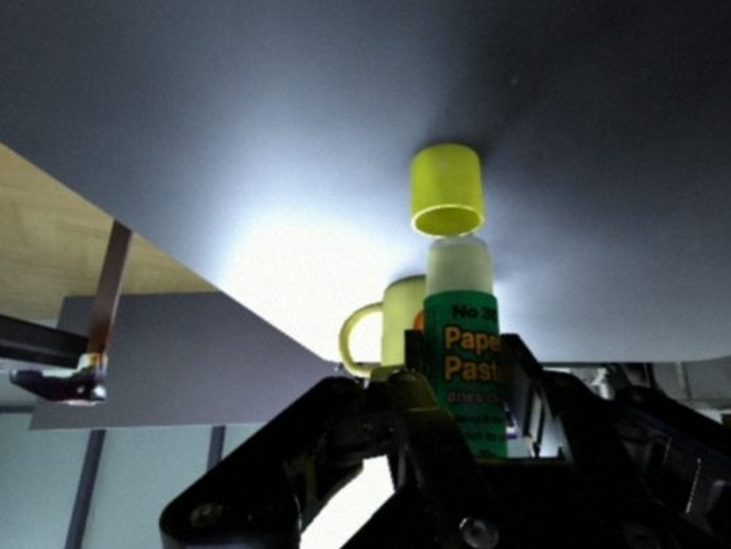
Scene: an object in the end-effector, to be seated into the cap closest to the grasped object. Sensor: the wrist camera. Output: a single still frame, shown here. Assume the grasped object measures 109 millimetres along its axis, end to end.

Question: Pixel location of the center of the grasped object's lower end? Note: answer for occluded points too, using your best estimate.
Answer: (457, 247)
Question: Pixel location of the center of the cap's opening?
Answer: (447, 222)
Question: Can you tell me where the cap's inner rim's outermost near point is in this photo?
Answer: (446, 206)
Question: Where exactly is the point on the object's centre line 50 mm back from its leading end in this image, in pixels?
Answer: (462, 364)
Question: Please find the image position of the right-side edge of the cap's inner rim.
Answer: (480, 220)
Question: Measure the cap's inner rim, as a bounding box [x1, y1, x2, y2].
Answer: [414, 206, 480, 236]
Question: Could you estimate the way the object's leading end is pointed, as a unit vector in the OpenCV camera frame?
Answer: [0.03, -0.93, 0.36]
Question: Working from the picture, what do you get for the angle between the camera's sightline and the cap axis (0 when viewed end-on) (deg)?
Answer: 64°
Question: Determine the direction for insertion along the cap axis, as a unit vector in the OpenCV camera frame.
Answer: [0.01, -0.95, 0.32]
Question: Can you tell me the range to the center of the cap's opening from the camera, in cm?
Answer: 18.0 cm
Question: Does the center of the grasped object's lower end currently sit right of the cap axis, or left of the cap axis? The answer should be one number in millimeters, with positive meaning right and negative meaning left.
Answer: 3.9
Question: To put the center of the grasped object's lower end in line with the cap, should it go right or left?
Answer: left
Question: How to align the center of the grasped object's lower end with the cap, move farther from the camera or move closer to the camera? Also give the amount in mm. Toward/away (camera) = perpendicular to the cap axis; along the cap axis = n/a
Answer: closer, 6.3 mm
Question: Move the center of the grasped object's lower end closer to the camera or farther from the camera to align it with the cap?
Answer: closer
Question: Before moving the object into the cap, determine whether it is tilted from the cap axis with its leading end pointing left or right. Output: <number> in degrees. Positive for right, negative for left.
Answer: 1
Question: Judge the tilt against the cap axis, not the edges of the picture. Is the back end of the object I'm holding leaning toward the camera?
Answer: Yes.
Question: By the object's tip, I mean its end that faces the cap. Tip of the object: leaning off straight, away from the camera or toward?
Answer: Away
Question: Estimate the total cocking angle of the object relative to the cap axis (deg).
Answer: 2°
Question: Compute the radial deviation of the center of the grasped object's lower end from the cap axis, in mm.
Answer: 7.4 mm
